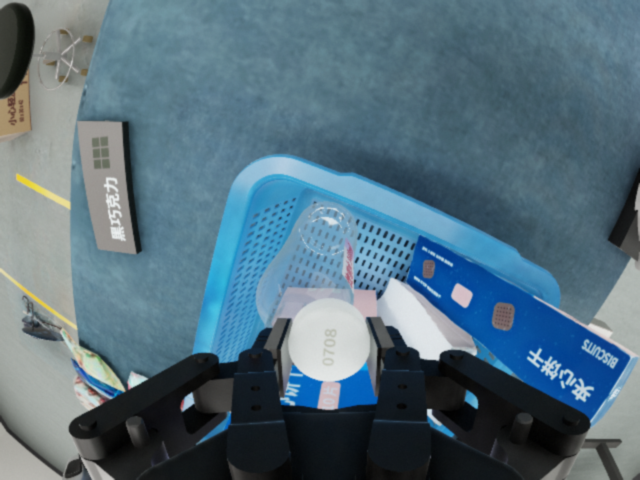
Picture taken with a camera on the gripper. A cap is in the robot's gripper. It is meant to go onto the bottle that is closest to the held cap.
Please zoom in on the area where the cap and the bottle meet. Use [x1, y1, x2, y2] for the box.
[240, 200, 460, 420]
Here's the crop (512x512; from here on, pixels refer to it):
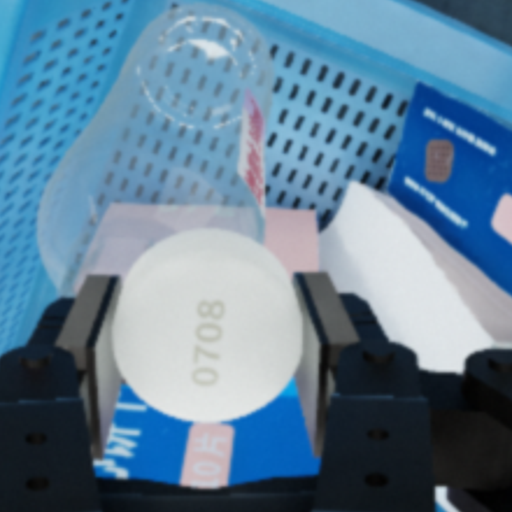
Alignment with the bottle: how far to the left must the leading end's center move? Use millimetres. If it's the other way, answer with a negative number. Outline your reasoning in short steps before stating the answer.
Leading end at (207, 309), bottle at (121, 320)
Gap along the axis ≈ 4.9 mm
Pushed straight on, it lands at (210, 295)
Its miss has a component of 79.3 px to the right
Scale that way ≈ 4.67 px/mm
Offset = 79.3 / 4.67 = 17.0 mm
Answer: 17.0
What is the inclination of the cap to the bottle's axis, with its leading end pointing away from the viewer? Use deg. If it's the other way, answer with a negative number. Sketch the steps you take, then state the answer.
If it were straight, the cap would be seen about 38° from end-on
It's seen about 23° from end-on
Its rear end leans 38 - 23 = 15° toward the viewer, so its leading end points away from the viewer
Answer: 15
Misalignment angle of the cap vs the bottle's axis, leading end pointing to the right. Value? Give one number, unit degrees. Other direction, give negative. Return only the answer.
-3
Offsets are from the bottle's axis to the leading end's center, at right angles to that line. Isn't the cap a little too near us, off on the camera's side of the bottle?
Yes
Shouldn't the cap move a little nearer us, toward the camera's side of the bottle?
No
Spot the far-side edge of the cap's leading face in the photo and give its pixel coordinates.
(187, 383)
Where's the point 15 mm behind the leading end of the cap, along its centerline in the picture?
(208, 340)
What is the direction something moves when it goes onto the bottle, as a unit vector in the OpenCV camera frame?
[0.13, -0.35, 0.93]
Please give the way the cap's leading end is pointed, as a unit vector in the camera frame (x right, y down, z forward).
[0.02, -0.12, 0.99]
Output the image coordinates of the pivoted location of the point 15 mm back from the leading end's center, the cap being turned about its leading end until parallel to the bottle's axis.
(198, 356)
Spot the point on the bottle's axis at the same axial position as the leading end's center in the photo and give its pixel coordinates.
(116, 334)
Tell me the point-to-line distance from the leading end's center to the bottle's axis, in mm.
21.3 mm
